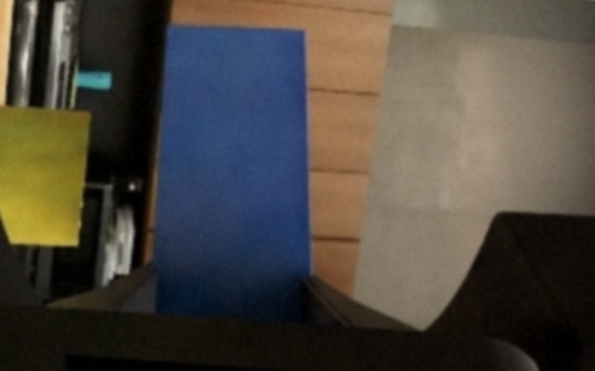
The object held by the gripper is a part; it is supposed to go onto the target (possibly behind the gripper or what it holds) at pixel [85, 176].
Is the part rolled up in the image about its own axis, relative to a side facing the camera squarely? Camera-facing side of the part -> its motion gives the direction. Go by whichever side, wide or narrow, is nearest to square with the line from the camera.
Yes
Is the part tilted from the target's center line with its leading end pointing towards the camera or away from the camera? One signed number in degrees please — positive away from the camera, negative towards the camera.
12
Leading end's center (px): (170, 180)
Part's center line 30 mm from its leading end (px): (271, 185)
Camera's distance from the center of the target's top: 19.4 cm
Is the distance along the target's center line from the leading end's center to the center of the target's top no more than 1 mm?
No
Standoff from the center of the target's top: 25.3 mm
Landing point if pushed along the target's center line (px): (84, 175)
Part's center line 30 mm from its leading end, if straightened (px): (267, 185)
